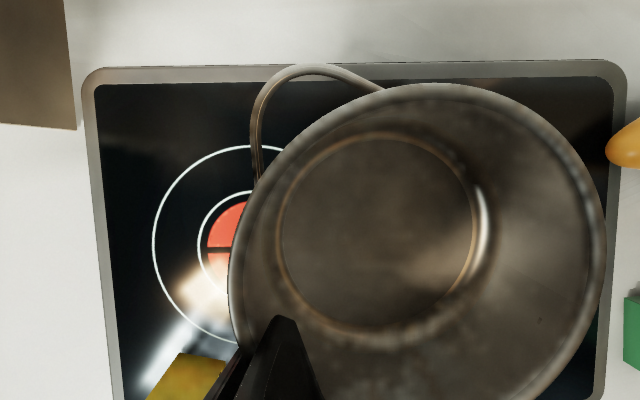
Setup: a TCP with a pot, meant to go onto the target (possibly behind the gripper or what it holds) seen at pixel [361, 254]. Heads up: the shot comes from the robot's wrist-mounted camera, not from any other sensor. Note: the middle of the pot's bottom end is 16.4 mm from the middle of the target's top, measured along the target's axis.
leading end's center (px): (379, 237)
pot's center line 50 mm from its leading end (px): (422, 283)
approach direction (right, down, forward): [-0.02, -0.11, 0.99]
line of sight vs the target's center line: 18°
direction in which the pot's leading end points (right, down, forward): [-0.09, -0.18, 0.98]
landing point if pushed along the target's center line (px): (373, 230)
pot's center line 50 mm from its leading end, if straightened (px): (413, 272)
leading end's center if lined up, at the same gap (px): (366, 263)
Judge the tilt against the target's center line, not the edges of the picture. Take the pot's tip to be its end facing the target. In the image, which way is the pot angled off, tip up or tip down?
Tip up
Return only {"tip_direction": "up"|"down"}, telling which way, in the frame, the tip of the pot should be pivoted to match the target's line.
{"tip_direction": "down"}
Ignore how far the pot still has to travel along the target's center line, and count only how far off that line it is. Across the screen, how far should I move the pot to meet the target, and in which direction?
6.2 mm to the left
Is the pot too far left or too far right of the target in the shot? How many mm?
Right, 6.2 mm
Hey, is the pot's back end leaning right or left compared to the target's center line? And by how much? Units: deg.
right, 4°
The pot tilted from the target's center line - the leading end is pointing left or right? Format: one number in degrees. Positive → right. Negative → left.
-4
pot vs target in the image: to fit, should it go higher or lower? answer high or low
low
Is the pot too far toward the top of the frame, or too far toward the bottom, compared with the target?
Too far toward the top
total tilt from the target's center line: 6°
